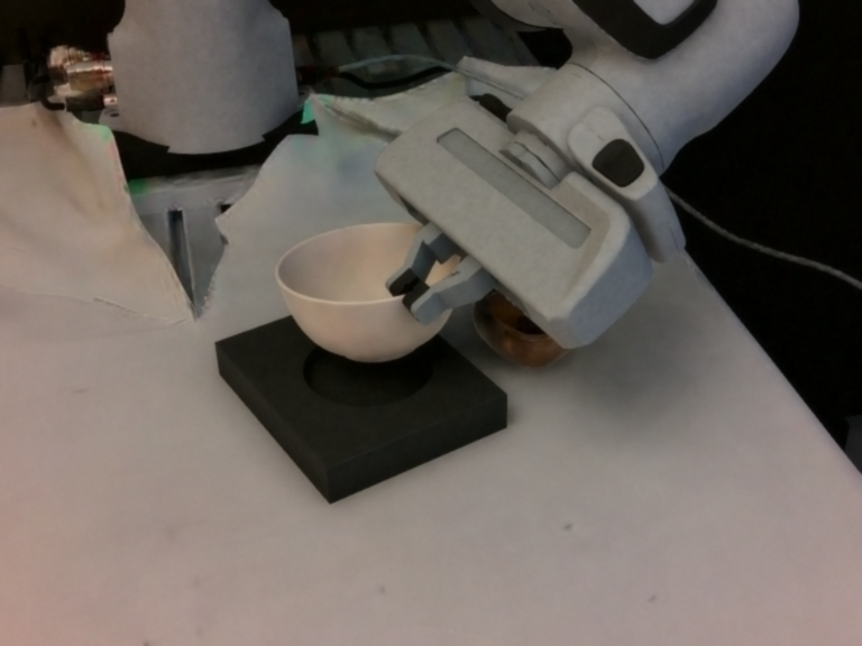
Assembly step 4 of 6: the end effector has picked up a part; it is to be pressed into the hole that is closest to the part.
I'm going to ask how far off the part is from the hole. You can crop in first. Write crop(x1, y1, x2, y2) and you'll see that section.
crop(230, 160, 530, 460)
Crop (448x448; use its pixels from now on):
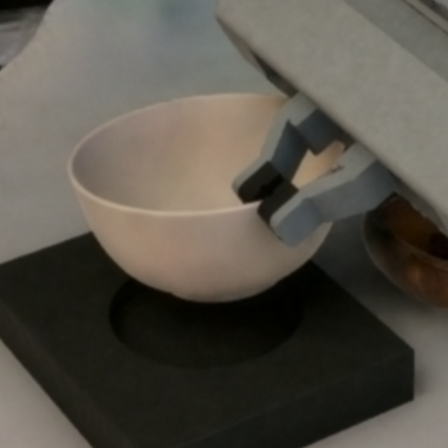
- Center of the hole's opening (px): [206, 308]
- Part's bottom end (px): [223, 272]
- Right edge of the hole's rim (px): [304, 301]
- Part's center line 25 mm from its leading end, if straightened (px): [220, 223]
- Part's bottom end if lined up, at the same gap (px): [205, 287]
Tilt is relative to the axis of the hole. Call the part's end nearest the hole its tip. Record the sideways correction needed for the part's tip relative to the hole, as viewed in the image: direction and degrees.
Left, 2.9°
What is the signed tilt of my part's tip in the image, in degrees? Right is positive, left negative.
2.9°
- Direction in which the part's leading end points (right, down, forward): [0.08, 0.88, 0.46]
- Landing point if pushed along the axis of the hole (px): [224, 292]
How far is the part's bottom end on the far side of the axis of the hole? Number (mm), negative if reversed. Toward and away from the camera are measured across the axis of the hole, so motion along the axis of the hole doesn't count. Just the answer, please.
11
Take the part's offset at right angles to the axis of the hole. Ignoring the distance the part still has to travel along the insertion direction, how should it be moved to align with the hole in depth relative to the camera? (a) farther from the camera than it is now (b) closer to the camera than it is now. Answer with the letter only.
b
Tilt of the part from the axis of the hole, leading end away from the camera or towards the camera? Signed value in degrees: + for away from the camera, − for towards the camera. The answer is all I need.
-7.2
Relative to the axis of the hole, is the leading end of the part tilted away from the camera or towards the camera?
Towards
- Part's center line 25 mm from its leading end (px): [217, 220]
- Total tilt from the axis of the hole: 7.8°
